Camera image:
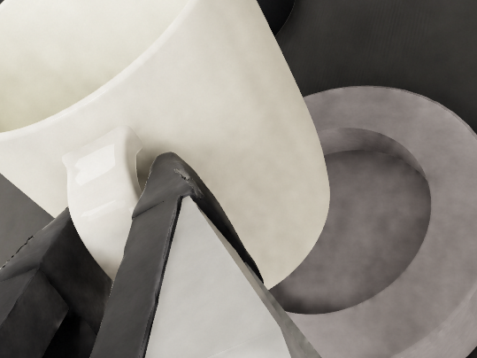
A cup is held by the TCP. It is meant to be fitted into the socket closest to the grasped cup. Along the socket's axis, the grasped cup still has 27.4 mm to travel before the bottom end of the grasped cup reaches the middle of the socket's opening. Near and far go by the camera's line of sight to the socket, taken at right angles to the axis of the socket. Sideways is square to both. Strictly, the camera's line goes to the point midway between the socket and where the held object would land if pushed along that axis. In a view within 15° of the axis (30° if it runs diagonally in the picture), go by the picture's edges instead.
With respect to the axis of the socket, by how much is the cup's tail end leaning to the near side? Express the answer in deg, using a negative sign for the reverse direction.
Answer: -5

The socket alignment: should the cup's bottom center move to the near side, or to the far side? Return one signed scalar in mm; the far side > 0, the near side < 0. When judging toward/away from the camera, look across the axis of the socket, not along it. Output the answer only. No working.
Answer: 4.2

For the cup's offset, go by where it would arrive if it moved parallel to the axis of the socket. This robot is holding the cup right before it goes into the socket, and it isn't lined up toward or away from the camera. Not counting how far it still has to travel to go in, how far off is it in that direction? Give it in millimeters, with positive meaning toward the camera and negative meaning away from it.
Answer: +4.2 mm

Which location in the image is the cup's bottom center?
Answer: [237, 220]

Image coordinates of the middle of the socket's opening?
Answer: [321, 213]

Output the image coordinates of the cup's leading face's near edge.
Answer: [283, 284]

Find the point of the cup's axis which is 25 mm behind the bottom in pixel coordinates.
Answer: [197, 170]

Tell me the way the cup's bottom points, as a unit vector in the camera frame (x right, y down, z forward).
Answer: [0.53, 0.66, 0.53]

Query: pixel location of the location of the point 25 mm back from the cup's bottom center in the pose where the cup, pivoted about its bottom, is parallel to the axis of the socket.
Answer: [198, 175]
